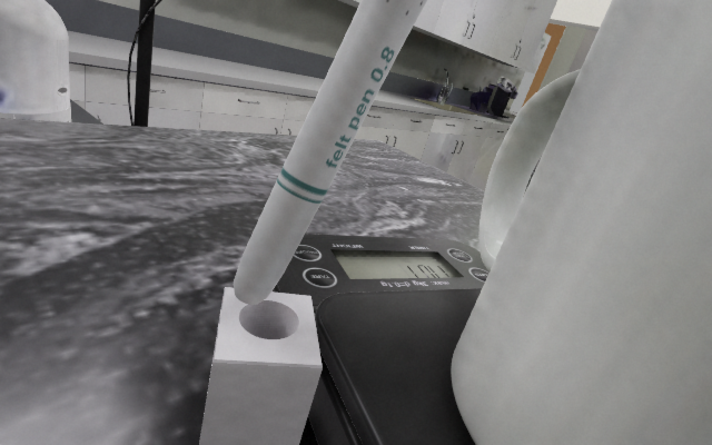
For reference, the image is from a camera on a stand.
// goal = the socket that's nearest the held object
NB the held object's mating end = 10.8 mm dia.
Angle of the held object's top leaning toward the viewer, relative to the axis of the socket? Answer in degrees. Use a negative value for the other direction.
-5
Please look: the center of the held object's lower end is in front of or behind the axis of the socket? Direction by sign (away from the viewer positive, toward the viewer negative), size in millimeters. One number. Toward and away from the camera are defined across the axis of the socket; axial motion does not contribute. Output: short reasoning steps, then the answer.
Lower end at (246, 298), socket at (269, 318)
Gap along the axis ≈ 5.3 mm
Pushed straight in, it lands at (242, 316)
Its miss has a component of 1.5 px toward the viewer
Scale that way ≈ 2.63 px/mm
Offset = 1.5 / 2.63 = 0.6 mm
Answer: -0.6
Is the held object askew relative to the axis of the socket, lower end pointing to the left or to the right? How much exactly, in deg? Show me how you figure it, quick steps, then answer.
Lower end at (246, 298)
50 mm back along its center line: (341, 105)
If it were straight, that would be at (286, 86)
The difference has a component of 58.6 px to the right
At about 5.09 px/mm, that's 58.6 / 5.09 = 11.5 mm
Its top leans asin(11.5 / 50) = 13° that way, so its lower end points to the left
Answer: 13° left
